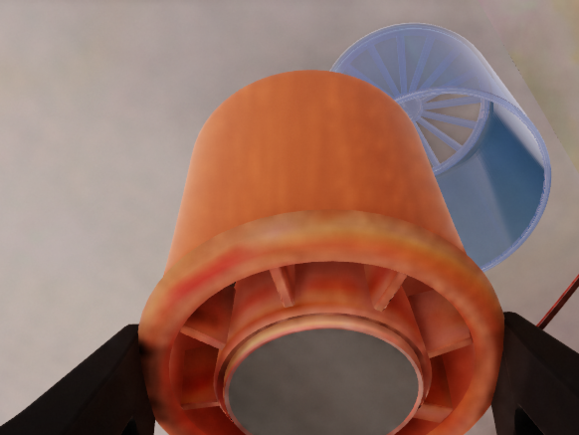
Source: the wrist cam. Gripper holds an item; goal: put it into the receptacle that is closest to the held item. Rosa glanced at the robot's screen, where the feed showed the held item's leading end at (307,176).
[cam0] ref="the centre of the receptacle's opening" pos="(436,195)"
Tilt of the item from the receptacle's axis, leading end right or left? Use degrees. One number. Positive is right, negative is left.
1
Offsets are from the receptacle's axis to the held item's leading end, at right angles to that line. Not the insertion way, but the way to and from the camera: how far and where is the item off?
23.8 mm too close to the camera
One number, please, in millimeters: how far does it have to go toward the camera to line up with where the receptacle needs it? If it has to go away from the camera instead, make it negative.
-23.8 mm
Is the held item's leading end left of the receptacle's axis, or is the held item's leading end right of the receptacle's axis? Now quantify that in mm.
Left, 27.5 mm
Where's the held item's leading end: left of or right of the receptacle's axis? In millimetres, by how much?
Left, 27.5 mm
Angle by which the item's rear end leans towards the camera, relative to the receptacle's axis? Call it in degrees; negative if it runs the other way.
-6
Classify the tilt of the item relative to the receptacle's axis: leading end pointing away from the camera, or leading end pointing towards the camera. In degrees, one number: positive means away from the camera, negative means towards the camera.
-6
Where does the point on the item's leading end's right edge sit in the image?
(422,149)
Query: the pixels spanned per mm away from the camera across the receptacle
3.5
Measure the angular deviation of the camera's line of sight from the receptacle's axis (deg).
32°
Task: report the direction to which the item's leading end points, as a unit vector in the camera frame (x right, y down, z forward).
[-0.03, -0.62, 0.78]
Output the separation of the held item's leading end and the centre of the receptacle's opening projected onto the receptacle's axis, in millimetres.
19.3 mm
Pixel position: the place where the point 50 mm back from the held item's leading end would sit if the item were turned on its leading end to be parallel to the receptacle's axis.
(317,328)
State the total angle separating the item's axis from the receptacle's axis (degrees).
6°
